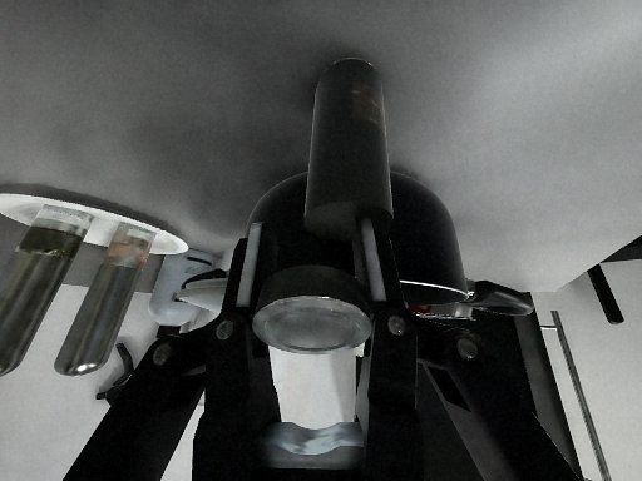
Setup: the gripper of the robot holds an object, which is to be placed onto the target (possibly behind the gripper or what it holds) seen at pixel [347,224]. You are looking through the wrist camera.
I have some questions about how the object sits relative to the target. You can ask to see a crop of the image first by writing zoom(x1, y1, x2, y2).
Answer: zoom(230, 140, 470, 380)
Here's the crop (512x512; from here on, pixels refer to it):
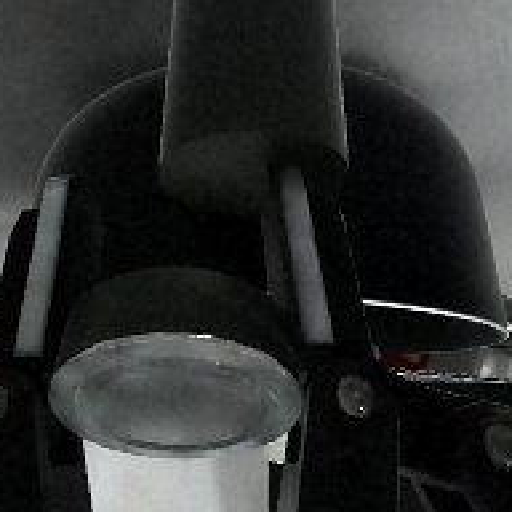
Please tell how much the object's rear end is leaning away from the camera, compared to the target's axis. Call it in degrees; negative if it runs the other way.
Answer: -28
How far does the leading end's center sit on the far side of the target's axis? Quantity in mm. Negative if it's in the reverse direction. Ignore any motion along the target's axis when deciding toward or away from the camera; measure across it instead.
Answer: -3
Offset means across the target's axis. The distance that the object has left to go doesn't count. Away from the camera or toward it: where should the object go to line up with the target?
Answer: Away from it
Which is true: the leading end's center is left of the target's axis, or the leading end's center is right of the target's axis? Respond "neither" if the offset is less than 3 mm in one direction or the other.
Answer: left
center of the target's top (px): (250, 180)
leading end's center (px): (178, 341)
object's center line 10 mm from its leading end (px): (175, 394)
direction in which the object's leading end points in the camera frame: [0.02, -0.66, 0.75]
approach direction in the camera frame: [0.06, -0.93, 0.36]
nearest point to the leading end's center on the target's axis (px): (247, 347)
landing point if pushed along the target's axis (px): (190, 171)
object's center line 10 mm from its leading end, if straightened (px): (174, 400)
